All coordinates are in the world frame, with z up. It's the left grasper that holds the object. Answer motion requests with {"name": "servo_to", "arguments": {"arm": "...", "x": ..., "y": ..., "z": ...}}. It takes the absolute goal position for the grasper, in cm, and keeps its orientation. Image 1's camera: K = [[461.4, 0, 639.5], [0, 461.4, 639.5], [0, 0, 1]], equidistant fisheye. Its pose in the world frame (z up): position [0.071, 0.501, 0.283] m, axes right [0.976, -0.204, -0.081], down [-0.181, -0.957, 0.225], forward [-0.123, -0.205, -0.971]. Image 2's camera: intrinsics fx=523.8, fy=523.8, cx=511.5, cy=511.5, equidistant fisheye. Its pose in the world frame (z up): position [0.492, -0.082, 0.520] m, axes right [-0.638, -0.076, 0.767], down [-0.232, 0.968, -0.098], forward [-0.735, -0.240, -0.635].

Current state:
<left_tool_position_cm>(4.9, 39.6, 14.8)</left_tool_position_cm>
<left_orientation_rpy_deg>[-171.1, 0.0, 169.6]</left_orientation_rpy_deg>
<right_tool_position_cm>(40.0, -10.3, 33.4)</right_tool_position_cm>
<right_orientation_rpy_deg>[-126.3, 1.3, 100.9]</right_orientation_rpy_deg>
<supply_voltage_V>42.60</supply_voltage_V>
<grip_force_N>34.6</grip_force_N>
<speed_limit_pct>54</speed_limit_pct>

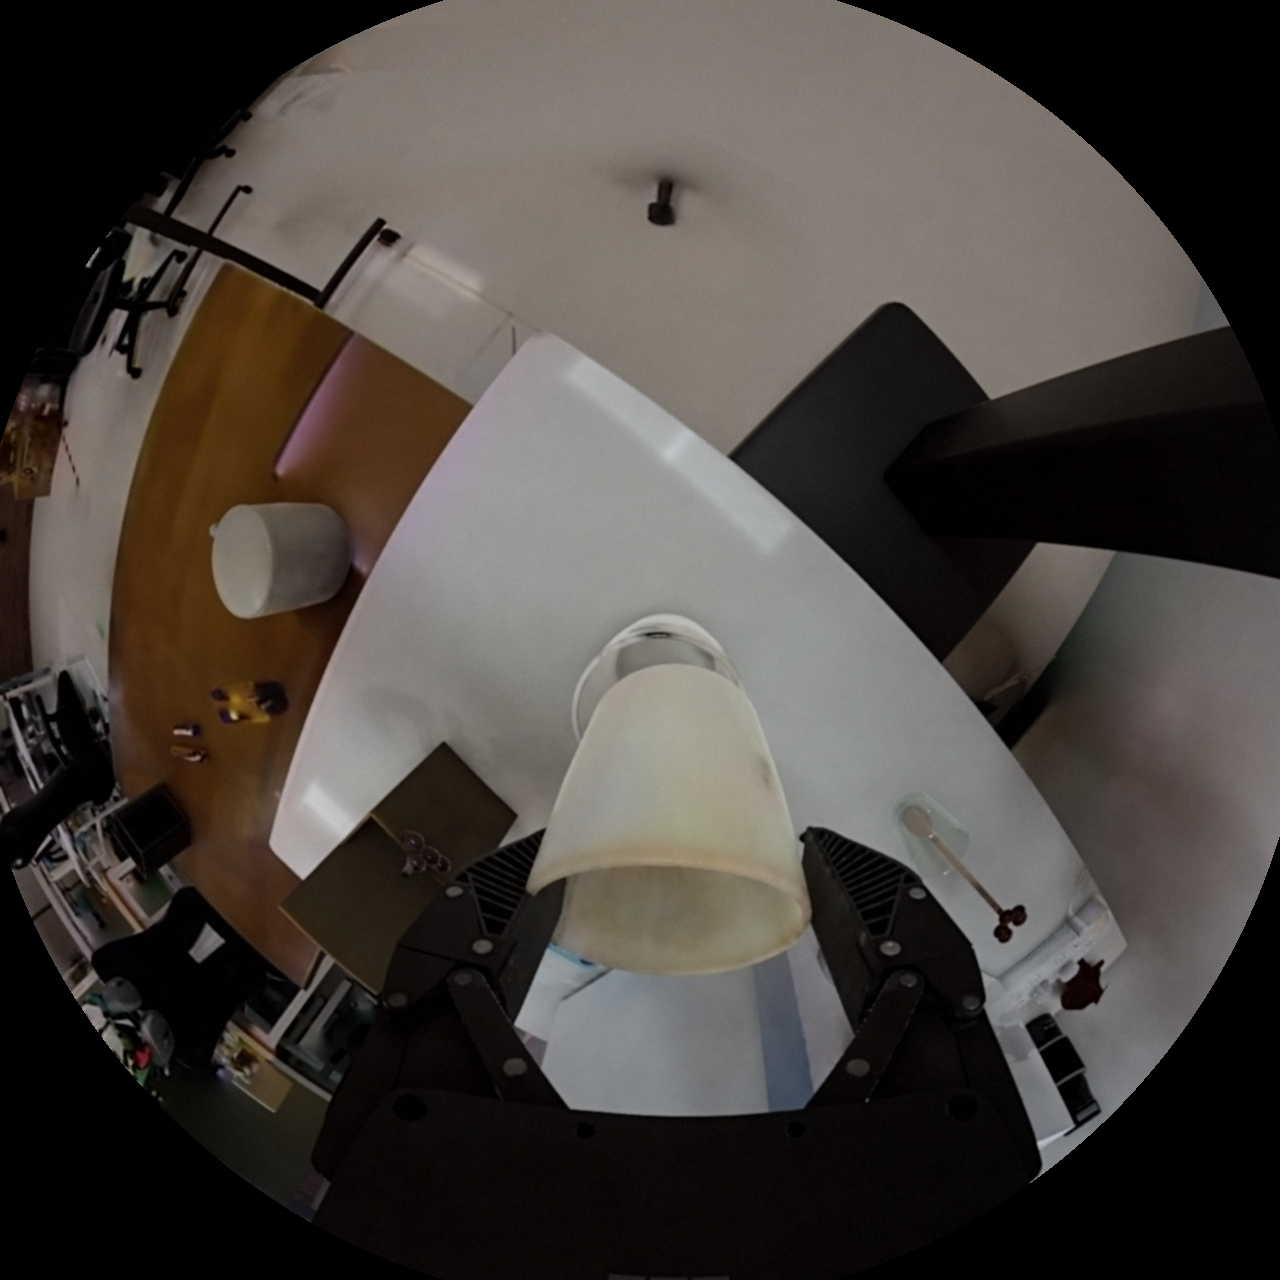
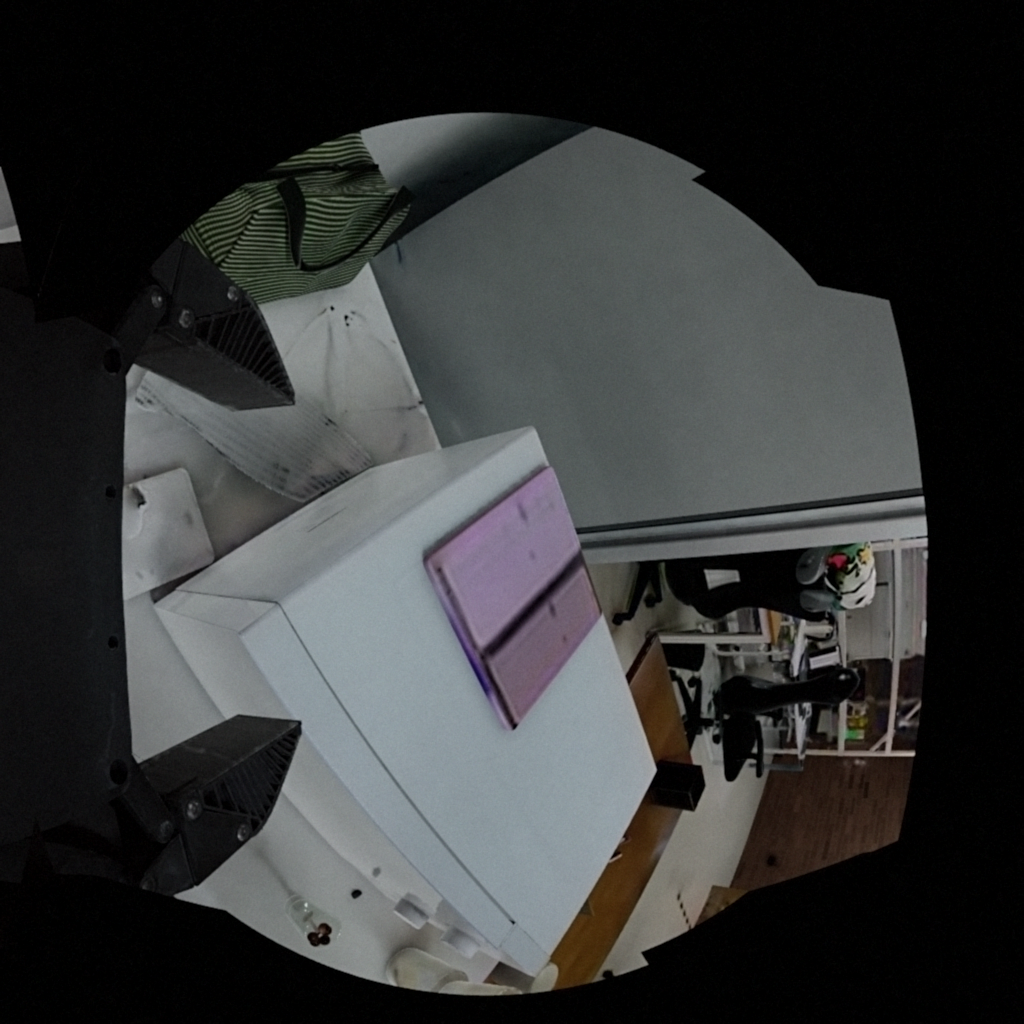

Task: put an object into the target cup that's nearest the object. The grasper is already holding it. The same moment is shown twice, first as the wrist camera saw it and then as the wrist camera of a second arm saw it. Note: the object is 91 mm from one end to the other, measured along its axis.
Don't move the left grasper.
{"name": "servo_to", "arguments": {"arm": "left", "x": 4.9, "y": 39.6, "z": 14.8}}
